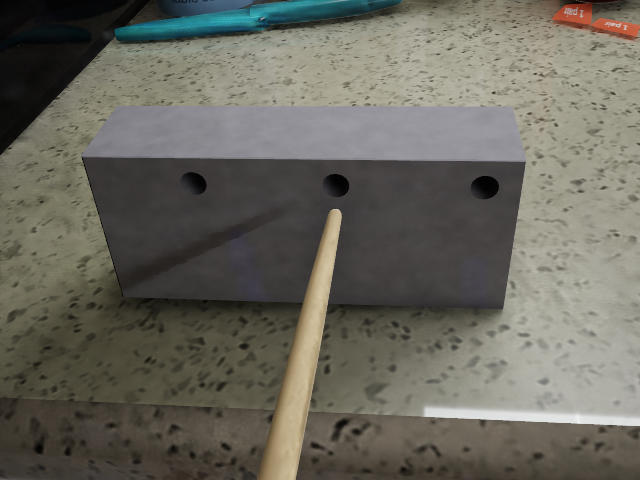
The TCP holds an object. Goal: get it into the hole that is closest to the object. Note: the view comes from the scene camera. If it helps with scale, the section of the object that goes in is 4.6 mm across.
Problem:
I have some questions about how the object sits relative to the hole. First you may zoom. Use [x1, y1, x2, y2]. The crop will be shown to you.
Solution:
[270, 140, 420, 290]
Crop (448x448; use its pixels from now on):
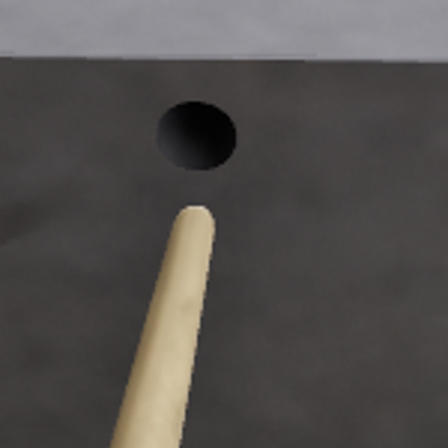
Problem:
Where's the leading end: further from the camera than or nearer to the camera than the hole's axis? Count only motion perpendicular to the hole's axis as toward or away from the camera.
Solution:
Nearer
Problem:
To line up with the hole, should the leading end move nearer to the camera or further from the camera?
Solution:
Further
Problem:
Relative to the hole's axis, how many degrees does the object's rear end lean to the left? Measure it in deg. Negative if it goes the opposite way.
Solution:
+2
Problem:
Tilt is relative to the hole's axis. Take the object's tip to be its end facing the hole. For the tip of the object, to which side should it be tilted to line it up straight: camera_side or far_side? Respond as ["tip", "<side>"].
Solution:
["tip", "camera_side"]
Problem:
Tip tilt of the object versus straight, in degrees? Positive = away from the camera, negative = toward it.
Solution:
+4°
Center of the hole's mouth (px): [196, 136]
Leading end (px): [196, 214]
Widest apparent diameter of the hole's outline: 82 px
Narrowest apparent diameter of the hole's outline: 68 px
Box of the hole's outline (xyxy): [155, 101, 236, 170]
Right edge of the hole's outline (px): [237, 142]
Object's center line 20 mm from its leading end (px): [169, 339]
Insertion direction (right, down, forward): [0.10, -0.61, 0.79]
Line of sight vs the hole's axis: 33°
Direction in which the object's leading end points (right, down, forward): [0.13, -0.54, 0.83]
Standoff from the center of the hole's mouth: 16 mm
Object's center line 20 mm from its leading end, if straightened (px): [176, 355]
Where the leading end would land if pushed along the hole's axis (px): [209, 120]
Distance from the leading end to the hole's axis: 2 mm
